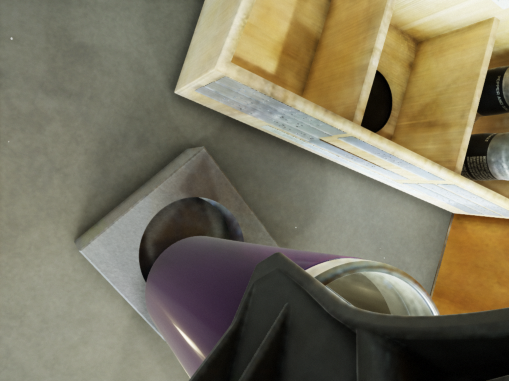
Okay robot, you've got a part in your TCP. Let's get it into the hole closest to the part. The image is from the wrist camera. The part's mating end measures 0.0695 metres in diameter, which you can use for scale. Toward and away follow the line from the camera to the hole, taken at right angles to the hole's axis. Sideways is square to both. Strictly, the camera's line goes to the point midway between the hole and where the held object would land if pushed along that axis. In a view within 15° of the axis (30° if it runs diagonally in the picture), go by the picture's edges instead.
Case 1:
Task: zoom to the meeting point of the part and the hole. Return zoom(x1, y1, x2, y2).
zoom(0, 71, 310, 381)
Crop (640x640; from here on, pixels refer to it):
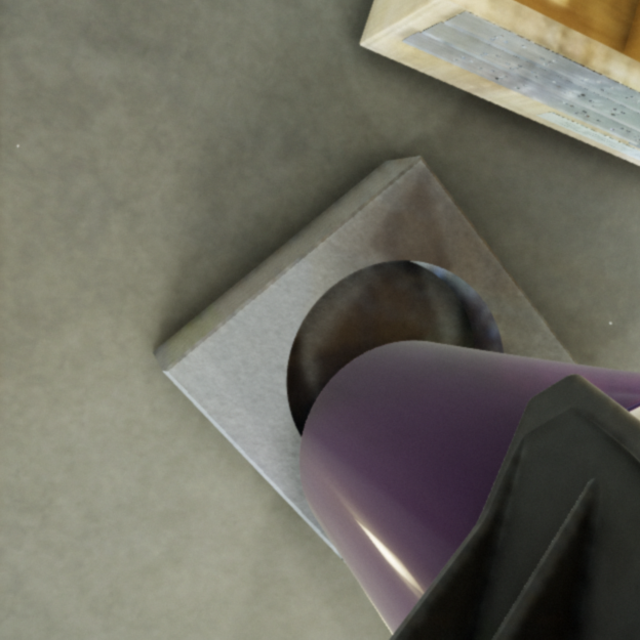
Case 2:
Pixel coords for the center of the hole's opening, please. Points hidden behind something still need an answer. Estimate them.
(401, 373)
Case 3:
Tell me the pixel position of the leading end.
(406, 447)
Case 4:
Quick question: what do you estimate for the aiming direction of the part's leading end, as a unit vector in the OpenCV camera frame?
[-0.45, -0.02, 0.89]
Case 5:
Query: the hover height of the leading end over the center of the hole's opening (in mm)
5.7 mm
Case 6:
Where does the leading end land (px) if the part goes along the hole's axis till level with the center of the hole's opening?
(400, 443)
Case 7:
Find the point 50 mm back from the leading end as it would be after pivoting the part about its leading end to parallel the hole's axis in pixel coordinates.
(468, 493)
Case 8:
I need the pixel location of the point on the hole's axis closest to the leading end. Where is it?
(407, 376)
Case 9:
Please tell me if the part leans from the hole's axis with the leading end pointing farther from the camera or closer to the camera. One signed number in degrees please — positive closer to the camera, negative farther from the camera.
0
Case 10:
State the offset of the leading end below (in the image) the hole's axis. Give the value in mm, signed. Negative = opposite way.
+18.5
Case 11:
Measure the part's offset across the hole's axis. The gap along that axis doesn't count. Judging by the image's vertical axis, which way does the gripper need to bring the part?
Up
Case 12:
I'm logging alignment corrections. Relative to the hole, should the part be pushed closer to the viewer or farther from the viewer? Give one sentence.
It should be pushed closer to the viewer.
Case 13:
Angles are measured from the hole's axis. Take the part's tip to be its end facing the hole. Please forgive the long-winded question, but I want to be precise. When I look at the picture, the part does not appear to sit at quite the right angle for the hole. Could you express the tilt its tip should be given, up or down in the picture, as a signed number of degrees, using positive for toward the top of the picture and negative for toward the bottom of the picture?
+2°
